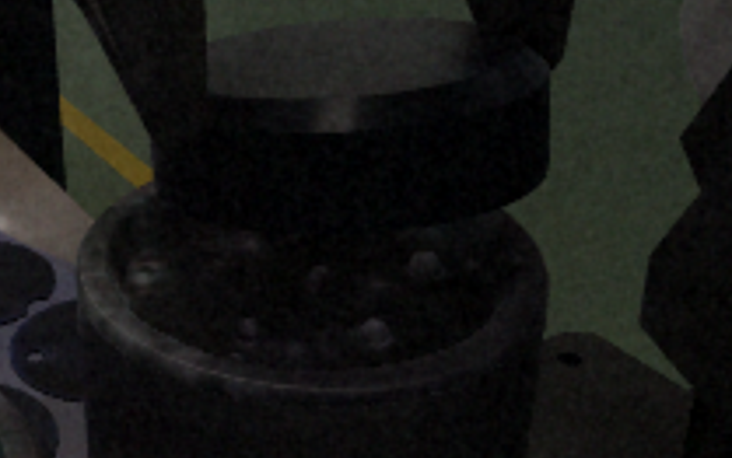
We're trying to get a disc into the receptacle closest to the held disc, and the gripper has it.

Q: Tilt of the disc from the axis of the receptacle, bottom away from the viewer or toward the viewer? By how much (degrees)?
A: Toward, 9°
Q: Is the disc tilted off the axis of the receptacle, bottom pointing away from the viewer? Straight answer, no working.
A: No
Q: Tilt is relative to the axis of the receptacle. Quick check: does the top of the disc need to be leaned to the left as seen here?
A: No.
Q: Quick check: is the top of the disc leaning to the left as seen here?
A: Yes.
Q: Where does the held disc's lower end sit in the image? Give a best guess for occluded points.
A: (344, 167)
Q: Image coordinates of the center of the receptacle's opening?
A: (304, 250)
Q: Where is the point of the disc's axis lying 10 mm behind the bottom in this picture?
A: (341, 104)
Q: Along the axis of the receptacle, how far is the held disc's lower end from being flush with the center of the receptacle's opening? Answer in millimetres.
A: 13 mm
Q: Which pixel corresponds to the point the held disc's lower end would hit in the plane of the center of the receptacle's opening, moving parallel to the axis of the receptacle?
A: (340, 241)
